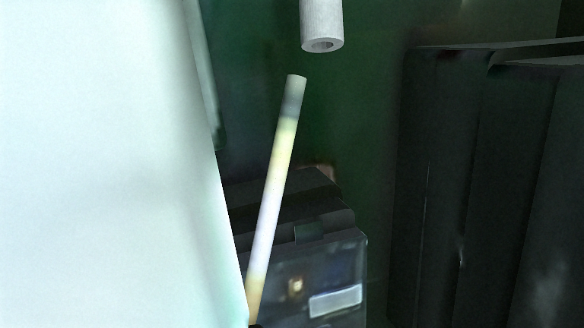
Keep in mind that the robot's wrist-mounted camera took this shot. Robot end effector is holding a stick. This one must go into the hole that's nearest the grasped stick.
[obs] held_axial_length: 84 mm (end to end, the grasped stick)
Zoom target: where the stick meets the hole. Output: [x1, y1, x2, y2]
[180, 10, 410, 240]
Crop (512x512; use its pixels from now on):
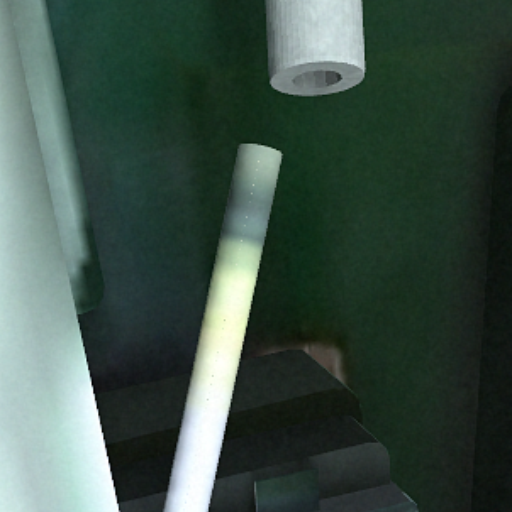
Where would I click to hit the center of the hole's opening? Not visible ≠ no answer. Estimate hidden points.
[317, 79]
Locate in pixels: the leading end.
[260, 149]
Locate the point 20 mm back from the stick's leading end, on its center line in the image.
[223, 330]
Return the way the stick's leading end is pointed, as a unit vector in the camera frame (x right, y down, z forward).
[0.20, -0.98, -0.03]
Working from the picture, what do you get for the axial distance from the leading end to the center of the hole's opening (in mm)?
8.8
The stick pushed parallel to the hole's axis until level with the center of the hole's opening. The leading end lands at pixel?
[256, 69]
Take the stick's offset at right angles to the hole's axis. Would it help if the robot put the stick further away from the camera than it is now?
Yes
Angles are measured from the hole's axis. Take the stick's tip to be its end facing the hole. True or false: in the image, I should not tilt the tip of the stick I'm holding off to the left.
False
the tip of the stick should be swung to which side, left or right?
left
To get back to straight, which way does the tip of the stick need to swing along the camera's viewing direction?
Away from the camera
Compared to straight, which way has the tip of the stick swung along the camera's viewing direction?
Toward the camera
